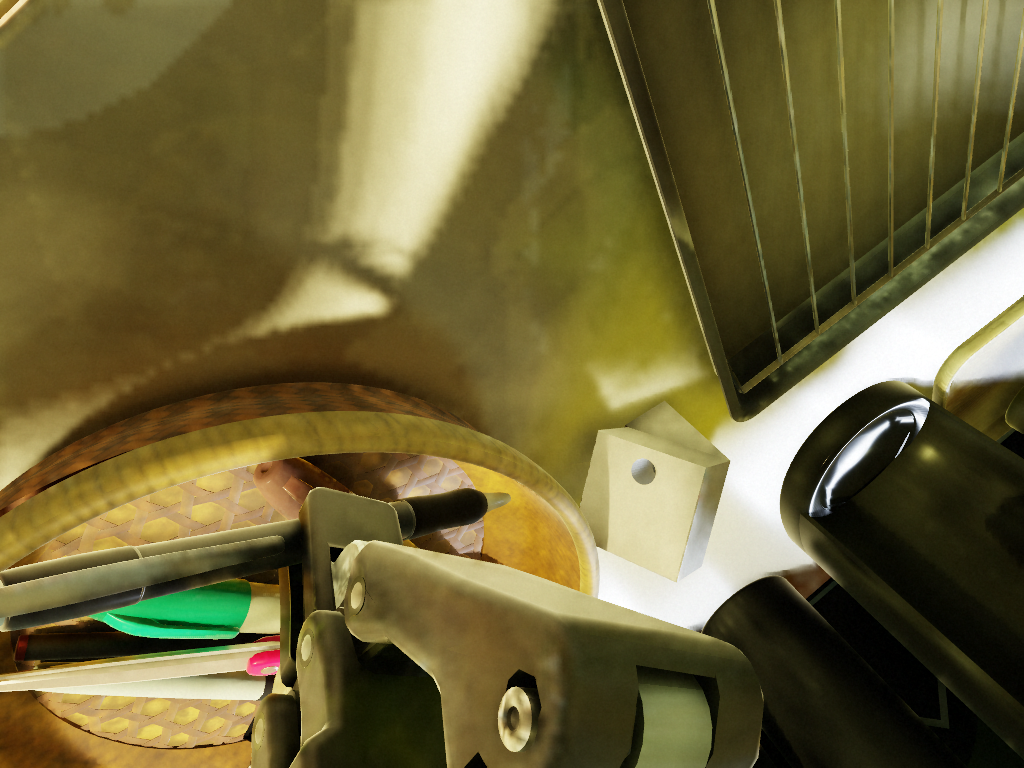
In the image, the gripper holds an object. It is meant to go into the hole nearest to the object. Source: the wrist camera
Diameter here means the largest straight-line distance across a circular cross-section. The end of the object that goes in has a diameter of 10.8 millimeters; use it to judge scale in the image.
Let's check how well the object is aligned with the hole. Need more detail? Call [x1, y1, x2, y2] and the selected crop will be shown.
[370, 260, 700, 590]
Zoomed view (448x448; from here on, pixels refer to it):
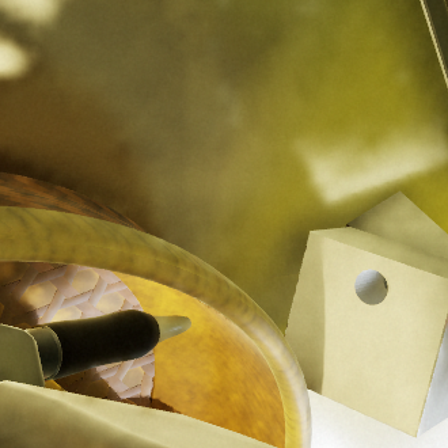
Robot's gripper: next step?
Move the object 2.1 mm toward the bottom of the picture and 6.0 mm nearer to the camera. Then slide it straight in.
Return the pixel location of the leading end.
(187, 322)
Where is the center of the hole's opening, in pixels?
(371, 287)
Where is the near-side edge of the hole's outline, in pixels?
(387, 283)
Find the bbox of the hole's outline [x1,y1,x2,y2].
[354, 269, 387, 305]
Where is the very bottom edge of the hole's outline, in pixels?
(375, 304)
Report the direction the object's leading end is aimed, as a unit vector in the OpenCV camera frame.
[0.58, 0.02, 0.81]
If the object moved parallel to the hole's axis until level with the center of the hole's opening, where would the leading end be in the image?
(352, 284)
